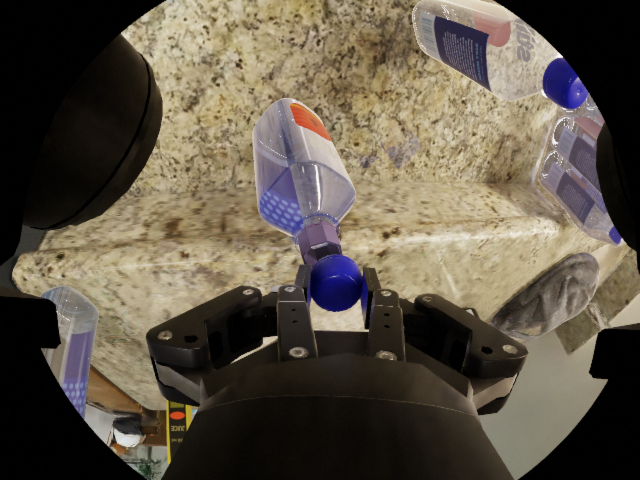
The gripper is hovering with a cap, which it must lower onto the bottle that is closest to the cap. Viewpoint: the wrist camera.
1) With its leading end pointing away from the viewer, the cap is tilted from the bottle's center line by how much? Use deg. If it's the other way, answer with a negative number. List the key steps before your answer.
If it were straight, the cap would be seen about 55° from end-on
It's seen about 32° from end-on
Its rear end leans 55 - 32 = 23° toward the viewer, so its leading end points away from the viewer
Final answer: 23
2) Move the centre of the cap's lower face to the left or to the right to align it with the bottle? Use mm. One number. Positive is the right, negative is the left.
-4.6
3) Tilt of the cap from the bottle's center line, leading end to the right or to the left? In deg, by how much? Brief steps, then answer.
Leading end at (335, 275)
20 mm back along its center line: (336, 294)
If it were straight, that would be at (343, 302)
The difference has a component of 5.2 px to the left
At about 1.74 px/mm, that's 5.2 / 1.74 = 3.0 mm
Its rear end leans asin(3.0 / 20) = 9° that way, so its leading end points to the right
Final answer: right, 9°
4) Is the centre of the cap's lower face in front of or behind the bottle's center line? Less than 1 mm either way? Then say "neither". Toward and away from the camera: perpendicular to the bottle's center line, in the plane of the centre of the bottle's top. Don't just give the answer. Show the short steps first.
Leading end at (335, 275), bottle at (322, 255)
Gap along the axis ≈ 10.4 mm
Pushed straight on, it lands at (332, 262)
Its miss has a component of 9.4 px away from the viewer
Scale that way ≈ 0.99 px/mm
Offset = 9.4 / 0.99 = 9.5 mm
Final answer: behind
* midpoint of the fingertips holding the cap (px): (336, 282)
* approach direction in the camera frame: [-0.20, -0.71, 0.67]
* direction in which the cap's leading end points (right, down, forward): [0.04, -0.43, 0.90]
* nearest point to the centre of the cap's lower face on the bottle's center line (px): (326, 268)
